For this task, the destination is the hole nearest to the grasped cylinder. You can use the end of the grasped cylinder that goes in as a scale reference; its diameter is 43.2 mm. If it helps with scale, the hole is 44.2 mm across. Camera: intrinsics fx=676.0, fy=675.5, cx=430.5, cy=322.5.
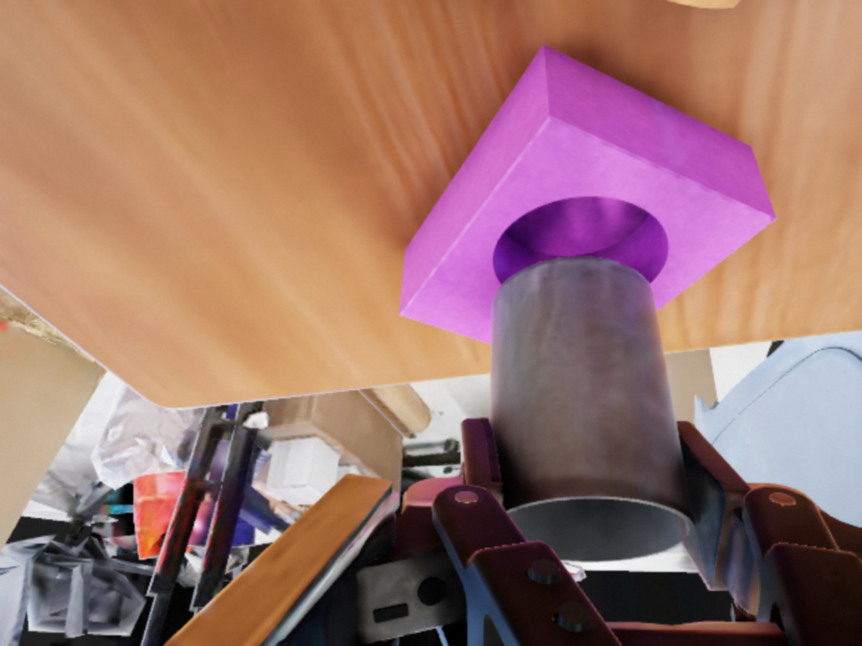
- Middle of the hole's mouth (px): x=578, y=259
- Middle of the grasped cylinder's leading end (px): x=571, y=306
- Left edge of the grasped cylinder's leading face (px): x=492, y=313
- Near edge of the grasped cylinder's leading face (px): x=565, y=255
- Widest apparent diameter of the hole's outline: 177 px
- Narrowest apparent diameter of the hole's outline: 113 px
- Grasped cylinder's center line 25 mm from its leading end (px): x=577, y=387
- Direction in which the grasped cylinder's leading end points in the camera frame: [0.06, -0.82, 0.57]
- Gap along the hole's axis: 4.7 mm
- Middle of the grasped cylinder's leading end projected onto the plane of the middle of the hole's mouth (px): x=569, y=293
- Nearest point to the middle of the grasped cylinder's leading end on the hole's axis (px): x=580, y=273
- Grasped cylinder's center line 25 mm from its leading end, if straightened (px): x=578, y=386
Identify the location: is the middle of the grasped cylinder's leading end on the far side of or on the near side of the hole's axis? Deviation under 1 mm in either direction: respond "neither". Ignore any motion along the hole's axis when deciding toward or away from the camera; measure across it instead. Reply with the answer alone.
Far side
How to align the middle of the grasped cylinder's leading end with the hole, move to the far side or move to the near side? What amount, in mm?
13.5 mm to the near side
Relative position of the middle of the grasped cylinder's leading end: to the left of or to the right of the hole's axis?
Left
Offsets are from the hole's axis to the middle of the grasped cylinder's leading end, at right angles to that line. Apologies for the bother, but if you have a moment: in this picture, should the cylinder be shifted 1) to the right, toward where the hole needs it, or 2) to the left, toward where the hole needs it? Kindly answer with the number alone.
1
